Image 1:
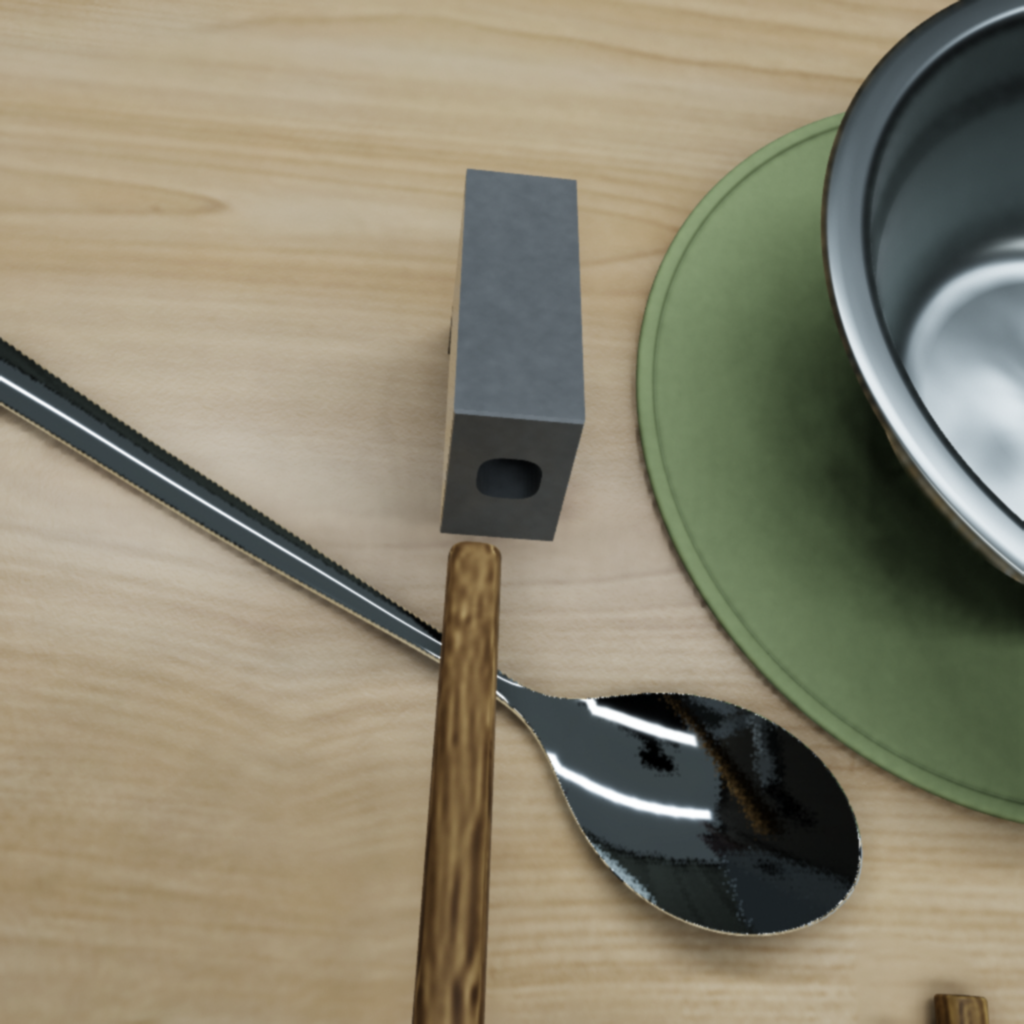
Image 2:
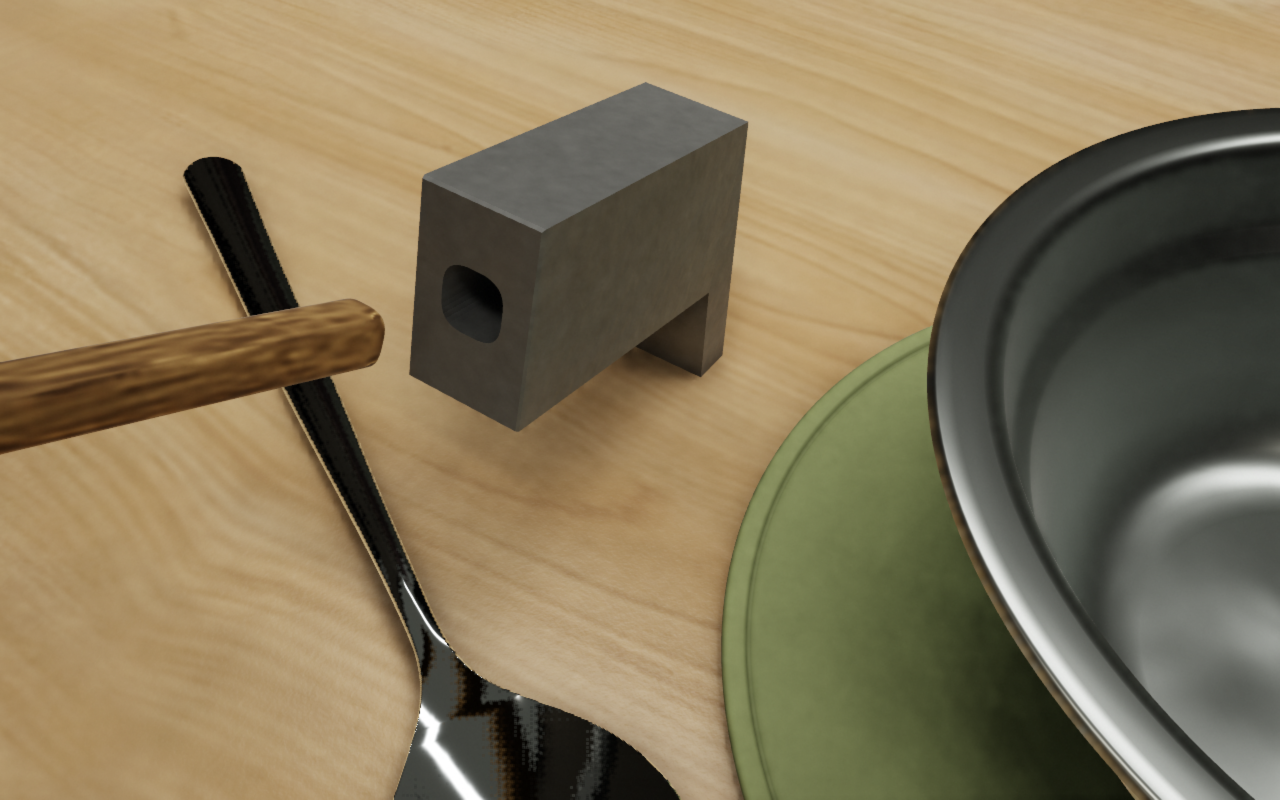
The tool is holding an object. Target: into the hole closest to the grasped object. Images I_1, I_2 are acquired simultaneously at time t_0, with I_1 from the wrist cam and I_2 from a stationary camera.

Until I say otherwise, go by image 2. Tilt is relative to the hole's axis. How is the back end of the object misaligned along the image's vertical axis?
Tilted up
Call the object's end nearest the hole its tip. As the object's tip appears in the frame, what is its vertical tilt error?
Tip tilted down
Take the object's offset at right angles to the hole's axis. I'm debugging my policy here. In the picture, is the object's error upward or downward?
Upward
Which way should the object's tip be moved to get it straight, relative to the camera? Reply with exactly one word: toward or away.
toward
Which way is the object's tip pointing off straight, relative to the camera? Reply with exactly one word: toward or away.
away
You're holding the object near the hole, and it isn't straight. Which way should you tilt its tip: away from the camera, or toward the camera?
toward
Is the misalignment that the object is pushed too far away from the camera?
Yes
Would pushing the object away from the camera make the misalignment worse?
Yes
